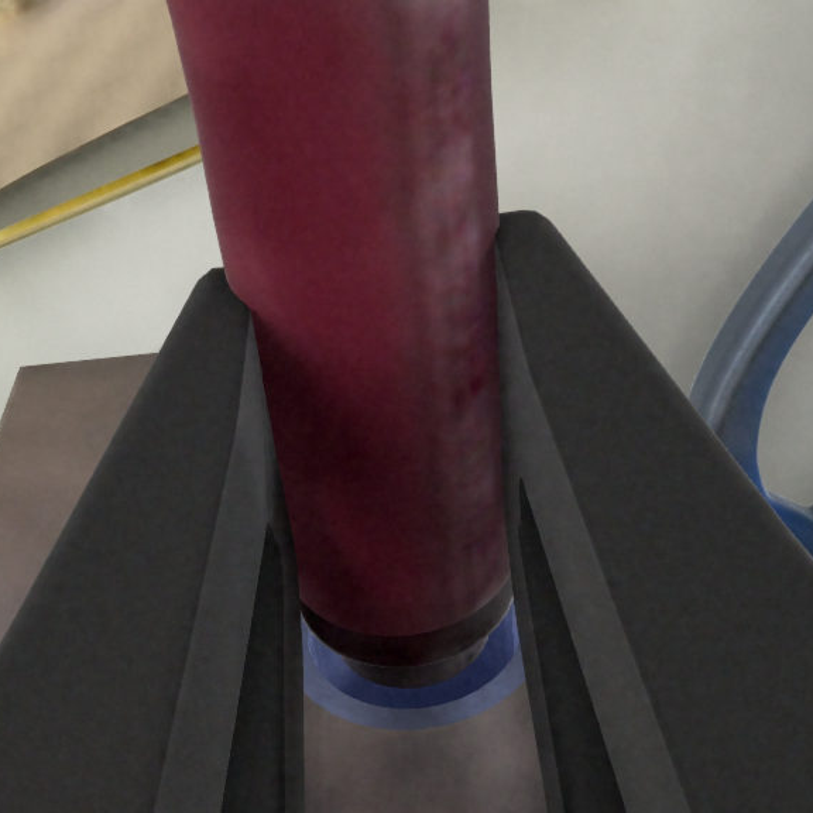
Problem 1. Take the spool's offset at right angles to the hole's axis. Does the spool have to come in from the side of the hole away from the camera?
No

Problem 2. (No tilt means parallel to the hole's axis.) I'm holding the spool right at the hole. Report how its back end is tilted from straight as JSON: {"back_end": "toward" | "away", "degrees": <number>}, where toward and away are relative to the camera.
{"back_end": "toward", "degrees": 3}
